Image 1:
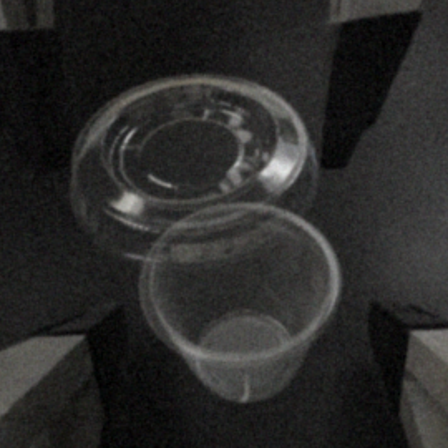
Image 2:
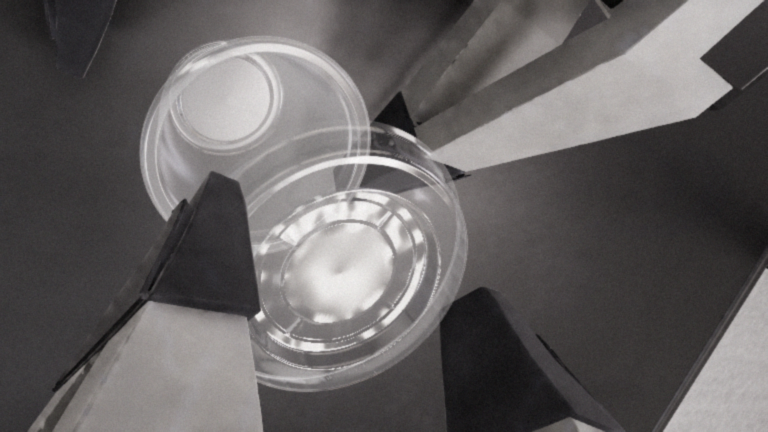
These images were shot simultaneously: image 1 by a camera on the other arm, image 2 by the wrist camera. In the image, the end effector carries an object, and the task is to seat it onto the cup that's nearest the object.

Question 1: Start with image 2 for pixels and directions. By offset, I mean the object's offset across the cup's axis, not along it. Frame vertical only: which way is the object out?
Toward the bottom
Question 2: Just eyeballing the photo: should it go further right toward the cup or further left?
It should go further left.
